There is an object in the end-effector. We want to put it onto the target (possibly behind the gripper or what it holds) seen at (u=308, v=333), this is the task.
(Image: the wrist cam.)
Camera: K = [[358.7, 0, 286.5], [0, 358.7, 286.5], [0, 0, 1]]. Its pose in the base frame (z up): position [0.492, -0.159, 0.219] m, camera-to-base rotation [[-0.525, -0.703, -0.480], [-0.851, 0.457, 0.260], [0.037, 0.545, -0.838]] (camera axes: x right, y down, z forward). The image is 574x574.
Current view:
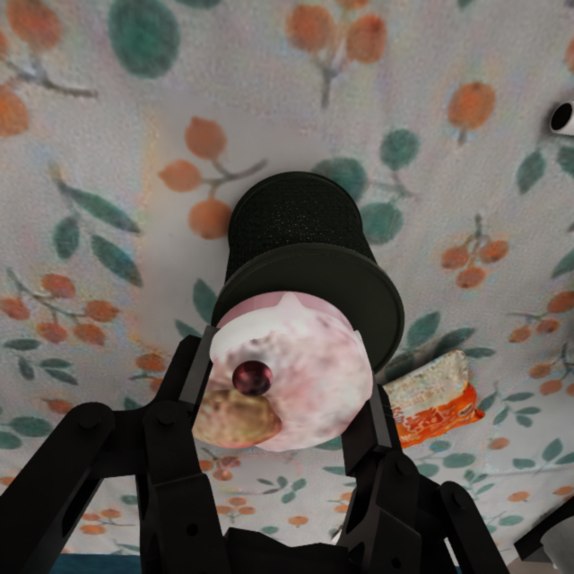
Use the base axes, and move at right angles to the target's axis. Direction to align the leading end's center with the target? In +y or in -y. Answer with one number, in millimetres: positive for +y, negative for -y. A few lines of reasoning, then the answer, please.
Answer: Move right ≈ 11.1 mm, along [-0.46, -0.89, 0.00]
Move away from the camera ≈ -3.6 mm, along [-0.89, 0.46, 0.00]
y: 11.1 × -0.89 + -3.6 × 0.46 = -11.5 mm
So: -11.5
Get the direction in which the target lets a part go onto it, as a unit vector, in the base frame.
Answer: [0.00, 0.00, -1.00]
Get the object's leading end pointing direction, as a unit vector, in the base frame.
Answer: [0.00, 0.00, -1.00]
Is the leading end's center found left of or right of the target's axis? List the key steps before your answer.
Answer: Leading end at x=283, y=348, target at x=308, y=333
Gap along the axis ≈ 4.2 mm
Pushed straight on, it lands at x=283, y=341
Its miss has a component of 25.2 px left
Scale that way ≈ 2.26 px/mm
Offset = 25.2 / 2.26 = 11.2 mm
So: Left
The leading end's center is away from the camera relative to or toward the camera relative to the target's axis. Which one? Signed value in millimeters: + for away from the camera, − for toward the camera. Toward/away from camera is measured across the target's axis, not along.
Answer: 3.6
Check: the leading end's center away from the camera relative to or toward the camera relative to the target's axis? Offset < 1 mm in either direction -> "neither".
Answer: Away
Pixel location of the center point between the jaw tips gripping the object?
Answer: x=284, y=365
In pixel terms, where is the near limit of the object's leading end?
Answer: x=277, y=289
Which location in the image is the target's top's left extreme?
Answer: x=217, y=341
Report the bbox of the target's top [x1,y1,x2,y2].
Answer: [216, 252, 398, 394]
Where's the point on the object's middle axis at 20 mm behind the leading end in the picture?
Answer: x=285, y=383
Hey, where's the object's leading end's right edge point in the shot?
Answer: x=354, y=342
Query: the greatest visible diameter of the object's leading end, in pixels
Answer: 142
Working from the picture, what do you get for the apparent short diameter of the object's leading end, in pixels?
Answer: 106
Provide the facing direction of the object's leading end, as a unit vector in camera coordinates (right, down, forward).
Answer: [-0.03, -0.54, 0.84]
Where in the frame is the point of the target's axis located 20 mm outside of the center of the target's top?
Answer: x=312, y=366
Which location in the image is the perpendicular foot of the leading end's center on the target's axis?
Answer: x=308, y=339
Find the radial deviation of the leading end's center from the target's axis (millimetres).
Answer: 11.7
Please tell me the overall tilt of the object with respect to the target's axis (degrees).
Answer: 0
